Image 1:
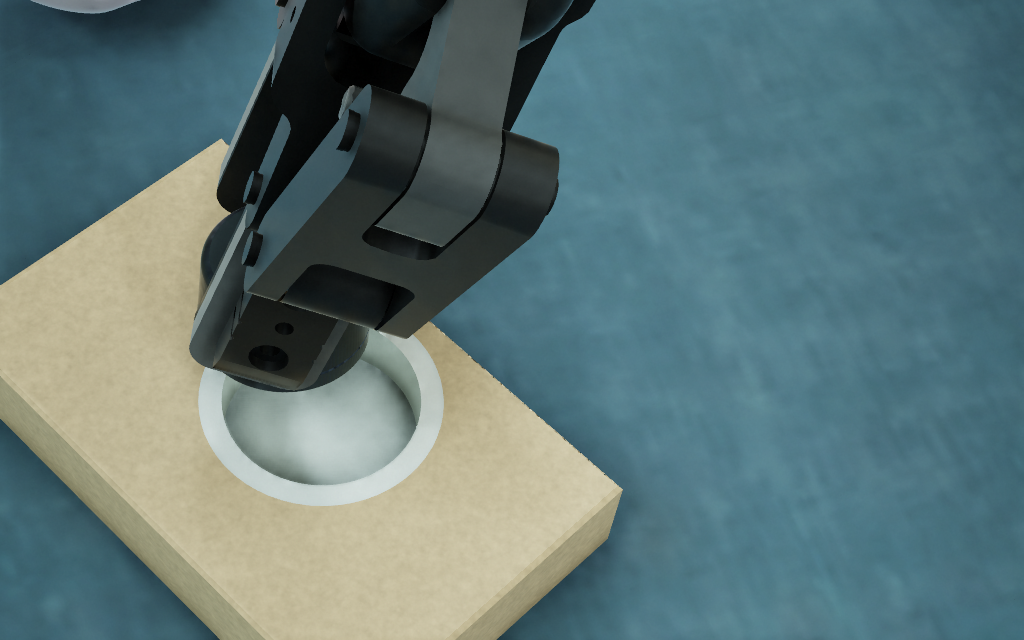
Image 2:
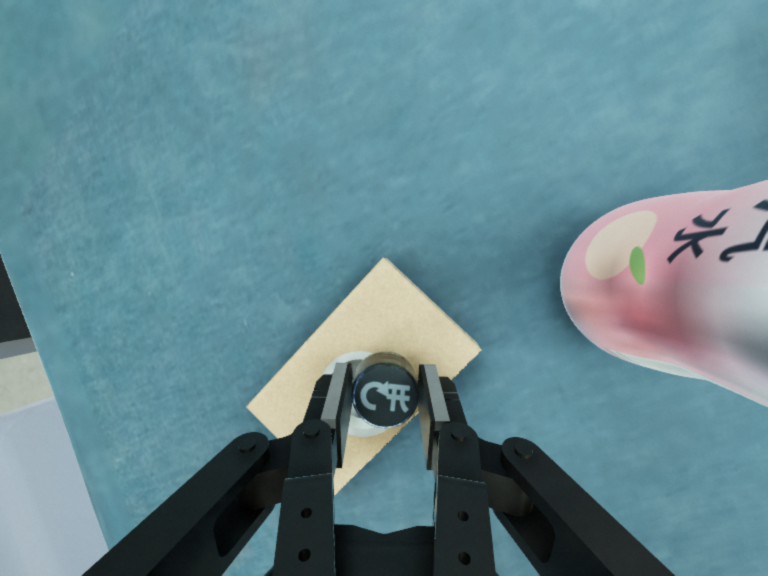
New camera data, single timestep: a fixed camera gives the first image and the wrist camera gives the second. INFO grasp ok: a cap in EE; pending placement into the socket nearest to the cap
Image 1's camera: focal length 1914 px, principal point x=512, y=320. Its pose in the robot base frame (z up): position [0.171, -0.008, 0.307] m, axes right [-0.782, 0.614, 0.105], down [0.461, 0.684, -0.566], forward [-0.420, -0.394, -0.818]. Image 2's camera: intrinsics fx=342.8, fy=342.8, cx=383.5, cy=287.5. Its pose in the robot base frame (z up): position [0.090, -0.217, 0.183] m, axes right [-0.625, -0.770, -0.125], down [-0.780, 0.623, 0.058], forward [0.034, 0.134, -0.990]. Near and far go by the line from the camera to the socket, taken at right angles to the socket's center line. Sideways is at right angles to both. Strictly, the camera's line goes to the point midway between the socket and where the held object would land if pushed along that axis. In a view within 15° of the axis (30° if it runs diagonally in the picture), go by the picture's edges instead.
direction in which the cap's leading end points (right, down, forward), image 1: [-0.11, 0.65, 0.75]
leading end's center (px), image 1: x=284, y=327
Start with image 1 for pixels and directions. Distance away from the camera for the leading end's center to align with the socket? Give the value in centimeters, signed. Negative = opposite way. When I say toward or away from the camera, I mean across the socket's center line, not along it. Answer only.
-1.31
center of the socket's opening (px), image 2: x=360, y=394
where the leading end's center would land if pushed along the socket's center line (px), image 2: x=386, y=380
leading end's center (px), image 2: x=385, y=381
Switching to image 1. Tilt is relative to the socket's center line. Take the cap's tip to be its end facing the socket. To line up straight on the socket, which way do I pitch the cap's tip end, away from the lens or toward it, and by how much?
Away from the lens, 6.2°
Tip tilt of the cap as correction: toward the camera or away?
As correction, the tip should be tilted 6.2° away from the camera.
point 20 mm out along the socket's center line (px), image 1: x=324, y=335
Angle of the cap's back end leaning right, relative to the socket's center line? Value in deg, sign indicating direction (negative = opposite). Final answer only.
0.5
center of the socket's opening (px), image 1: x=321, y=398
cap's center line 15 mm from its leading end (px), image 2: x=385, y=393
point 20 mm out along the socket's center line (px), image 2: x=352, y=411
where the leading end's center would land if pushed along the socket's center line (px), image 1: x=284, y=336
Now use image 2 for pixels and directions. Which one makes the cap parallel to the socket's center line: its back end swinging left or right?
left
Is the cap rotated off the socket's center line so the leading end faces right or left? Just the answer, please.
left
